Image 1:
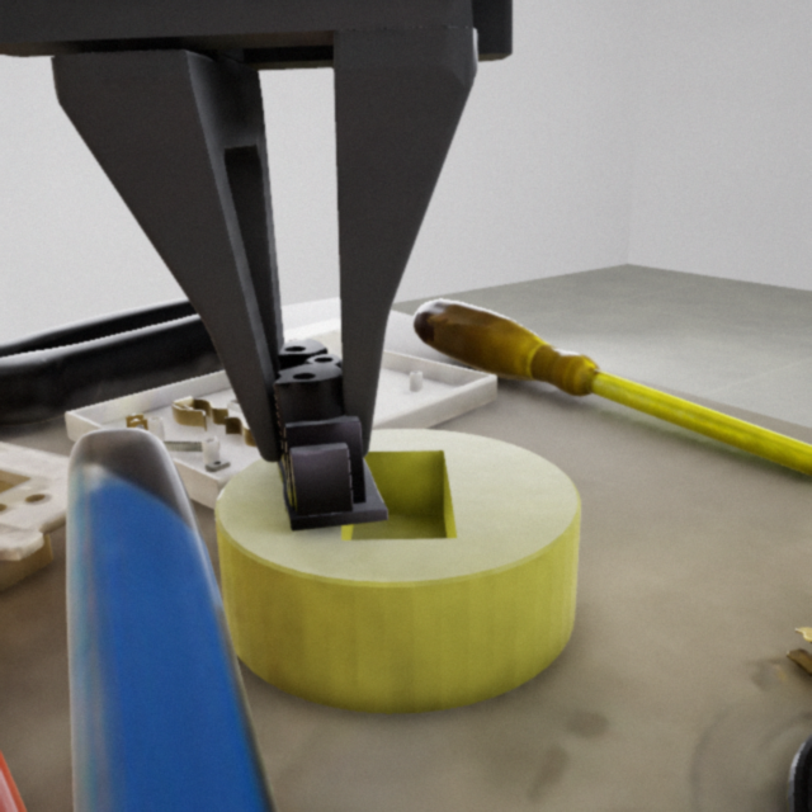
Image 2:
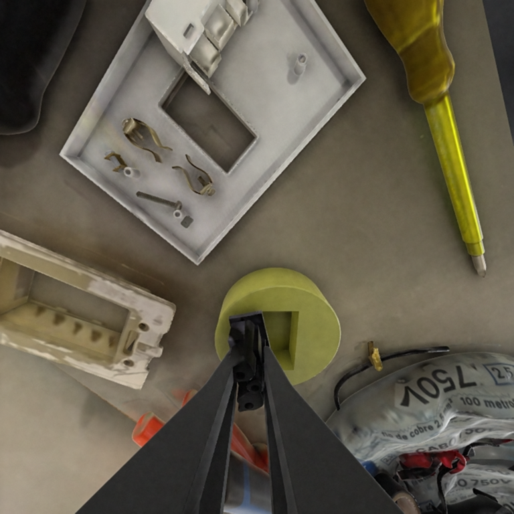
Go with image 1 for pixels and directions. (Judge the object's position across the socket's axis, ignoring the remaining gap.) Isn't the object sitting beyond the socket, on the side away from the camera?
Yes

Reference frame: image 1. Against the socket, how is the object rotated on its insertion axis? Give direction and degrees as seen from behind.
Anticlockwise 12°

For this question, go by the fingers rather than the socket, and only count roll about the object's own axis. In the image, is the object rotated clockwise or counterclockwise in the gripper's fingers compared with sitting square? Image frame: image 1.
counterclockwise

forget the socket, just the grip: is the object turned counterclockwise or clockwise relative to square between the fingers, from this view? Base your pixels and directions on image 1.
counterclockwise

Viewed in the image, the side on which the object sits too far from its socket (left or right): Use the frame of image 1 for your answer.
Left
